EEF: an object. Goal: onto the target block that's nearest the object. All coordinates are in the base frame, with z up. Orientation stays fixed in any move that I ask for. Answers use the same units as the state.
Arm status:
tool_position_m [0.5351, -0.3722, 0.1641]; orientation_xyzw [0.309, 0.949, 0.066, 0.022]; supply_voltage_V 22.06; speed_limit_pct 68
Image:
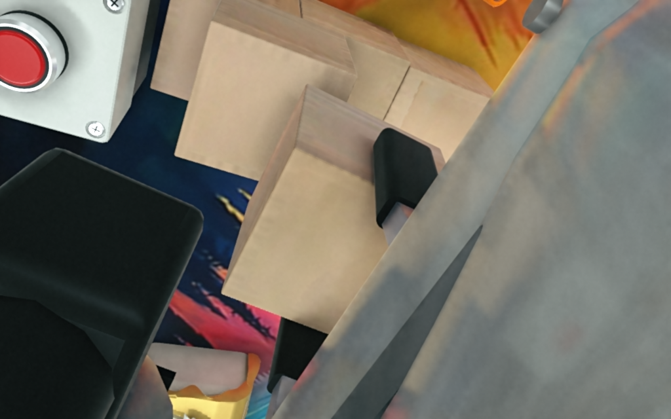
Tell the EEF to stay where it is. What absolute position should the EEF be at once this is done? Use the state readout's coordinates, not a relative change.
[0.5351, -0.3722, 0.1641]
